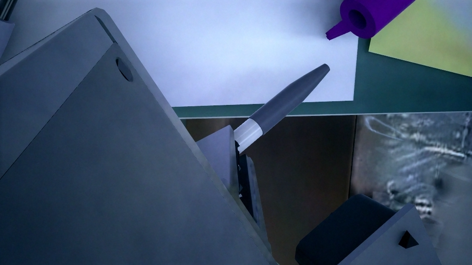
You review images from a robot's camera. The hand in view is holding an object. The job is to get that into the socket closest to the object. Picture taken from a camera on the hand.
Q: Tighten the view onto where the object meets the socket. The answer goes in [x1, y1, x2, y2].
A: [240, 0, 430, 190]
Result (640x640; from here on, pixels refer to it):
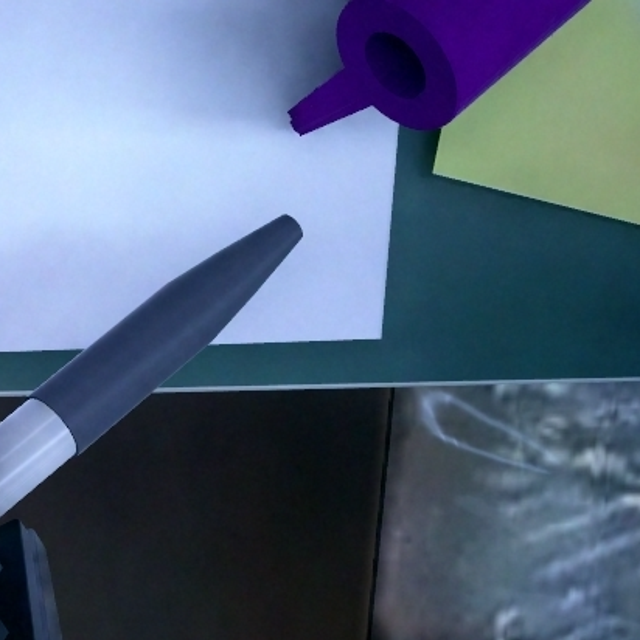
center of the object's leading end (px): (292, 226)
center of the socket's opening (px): (394, 65)
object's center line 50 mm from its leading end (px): (46, 431)
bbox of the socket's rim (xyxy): [365, 31, 425, 98]
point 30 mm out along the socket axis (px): (256, 181)
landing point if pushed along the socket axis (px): (430, 108)
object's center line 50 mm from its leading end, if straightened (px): (43, 438)
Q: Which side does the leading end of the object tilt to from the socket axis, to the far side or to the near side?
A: far side
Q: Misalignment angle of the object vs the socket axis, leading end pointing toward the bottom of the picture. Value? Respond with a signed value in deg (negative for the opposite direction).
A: 0.6
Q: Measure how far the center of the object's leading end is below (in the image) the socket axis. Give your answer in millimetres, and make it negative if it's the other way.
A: 8.5
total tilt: 3.8°
